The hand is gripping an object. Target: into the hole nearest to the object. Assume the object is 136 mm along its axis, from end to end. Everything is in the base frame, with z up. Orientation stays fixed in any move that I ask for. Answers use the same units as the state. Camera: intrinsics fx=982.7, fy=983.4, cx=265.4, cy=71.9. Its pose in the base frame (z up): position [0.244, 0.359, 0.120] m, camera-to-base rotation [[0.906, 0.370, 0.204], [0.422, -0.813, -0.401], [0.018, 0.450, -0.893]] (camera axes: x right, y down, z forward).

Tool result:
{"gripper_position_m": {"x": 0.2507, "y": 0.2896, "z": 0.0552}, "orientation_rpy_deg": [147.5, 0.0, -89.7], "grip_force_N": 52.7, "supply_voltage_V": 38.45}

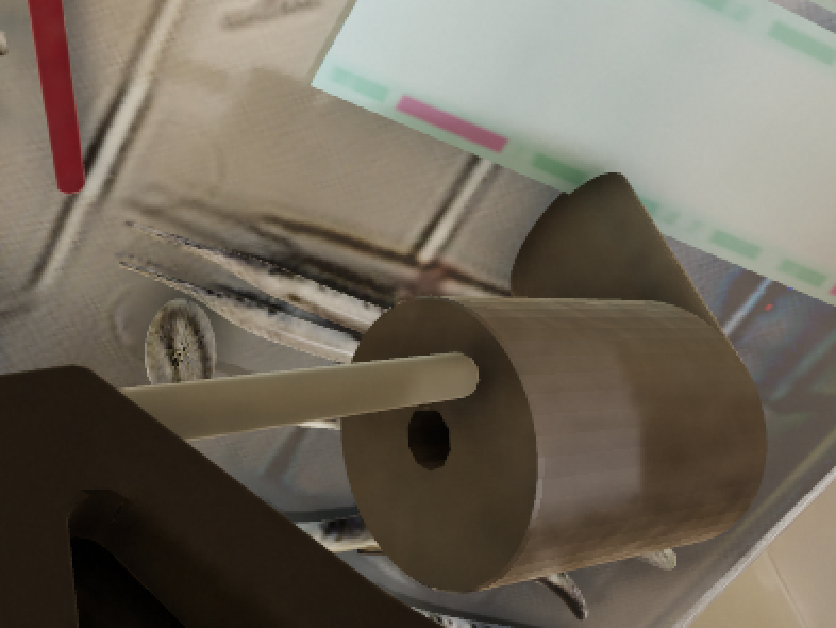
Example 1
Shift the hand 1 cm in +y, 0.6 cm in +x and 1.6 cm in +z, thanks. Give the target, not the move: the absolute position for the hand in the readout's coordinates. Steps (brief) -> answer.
Now at {"x": 0.2507, "y": 0.2896, "z": 0.0552}
Move by {"x": 0.0060, "y": 0.0100, "z": 0.0160}
x: 0.2507 + 0.0060 = 0.2567
y: 0.2896 + 0.0100 = 0.2996
z: 0.0552 + 0.0160 = 0.0712
So: {"x": 0.2567, "y": 0.2996, "z": 0.0712}

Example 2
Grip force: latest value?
52.7 N

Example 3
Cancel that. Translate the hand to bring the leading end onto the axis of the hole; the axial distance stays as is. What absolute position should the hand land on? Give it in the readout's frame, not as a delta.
{"x": 0.2507, "y": 0.2775, "z": 0.0553}
